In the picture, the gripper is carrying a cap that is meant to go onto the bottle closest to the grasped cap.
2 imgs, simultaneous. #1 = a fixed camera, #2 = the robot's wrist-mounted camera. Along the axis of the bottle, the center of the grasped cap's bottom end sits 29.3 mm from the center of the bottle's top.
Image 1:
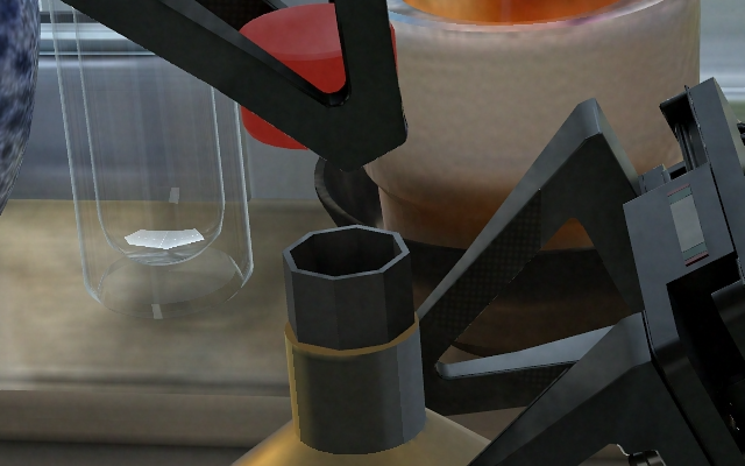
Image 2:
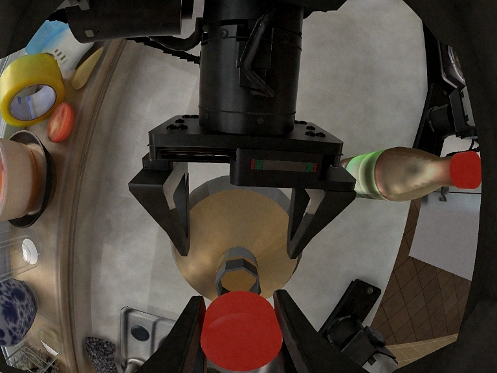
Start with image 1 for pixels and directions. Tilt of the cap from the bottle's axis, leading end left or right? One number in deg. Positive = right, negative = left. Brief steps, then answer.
Leading end at (322, 121)
20 mm back along its center line: (313, 28)
If it were straight, that would be at (314, 28)
The difference has a component of 0.6 px left
At about 5.05 px/mm, that's 0.6 / 5.05 = 0.1 mm
Its back end leans asin(0.1 / 20) = 0° that way
=> 0
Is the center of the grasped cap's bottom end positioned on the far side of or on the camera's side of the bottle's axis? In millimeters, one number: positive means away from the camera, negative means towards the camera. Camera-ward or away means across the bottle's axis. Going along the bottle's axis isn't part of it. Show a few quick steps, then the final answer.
Image 1: leading end at (322, 121), bottle at (345, 251)
Image 2: leading end at (240, 319), bottle at (238, 288)
Let g be the gap along the axis, d the offset away from image 1's camera, and s the offset to the right in image 1
s ≈ -2.5 mm
In image 1 it looks 26.4 mm out along the axis: 0.91 g + 0.42 d = 26.4
In image 2 it looks 0.3 mm across the axis (right is positive): -1.0 d + 0.02 s = 0.3
Solving: g = 29.2 mm, d = -0.4 mm
=> -0.4
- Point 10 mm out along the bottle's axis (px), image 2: (238, 296)
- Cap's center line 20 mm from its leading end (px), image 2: (242, 345)
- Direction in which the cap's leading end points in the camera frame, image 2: [-0.06, -0.01, 1.00]
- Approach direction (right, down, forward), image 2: [-0.05, -0.01, 1.00]
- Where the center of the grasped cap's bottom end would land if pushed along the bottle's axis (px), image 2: (239, 292)
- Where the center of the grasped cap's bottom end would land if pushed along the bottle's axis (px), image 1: (333, 253)
